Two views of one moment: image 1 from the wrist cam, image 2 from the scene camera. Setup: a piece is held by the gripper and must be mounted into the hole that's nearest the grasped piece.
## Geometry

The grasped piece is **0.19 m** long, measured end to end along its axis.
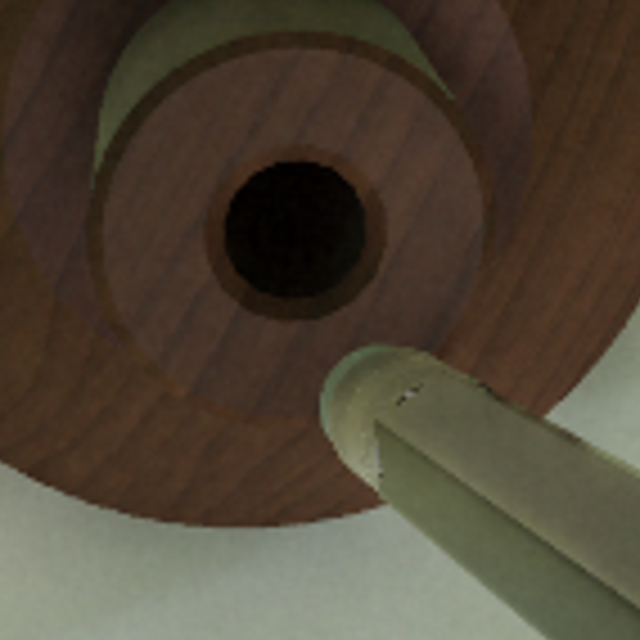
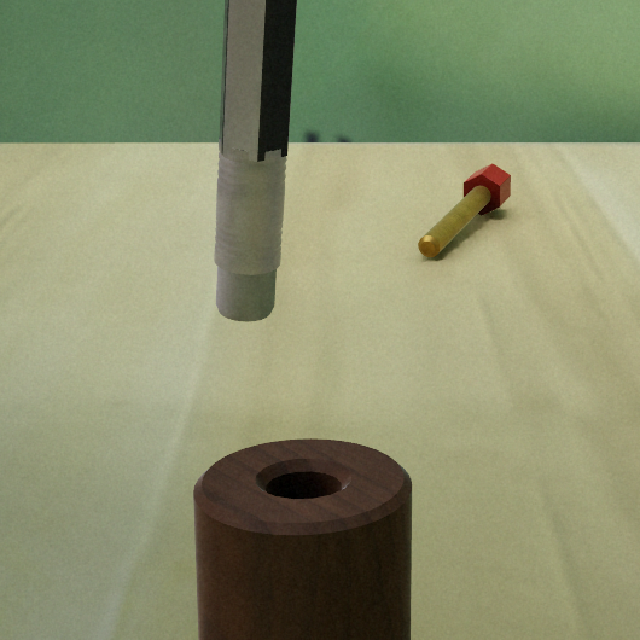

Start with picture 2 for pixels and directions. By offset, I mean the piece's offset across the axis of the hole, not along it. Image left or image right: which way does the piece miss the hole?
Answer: Image left
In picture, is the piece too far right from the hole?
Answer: No
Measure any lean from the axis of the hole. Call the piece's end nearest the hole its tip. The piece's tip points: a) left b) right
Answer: a
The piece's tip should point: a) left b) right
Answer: b
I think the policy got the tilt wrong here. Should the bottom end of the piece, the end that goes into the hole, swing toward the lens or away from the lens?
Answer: toward
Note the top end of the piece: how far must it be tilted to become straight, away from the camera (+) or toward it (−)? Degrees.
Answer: 9°
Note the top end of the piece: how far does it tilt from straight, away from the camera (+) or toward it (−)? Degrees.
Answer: -9°
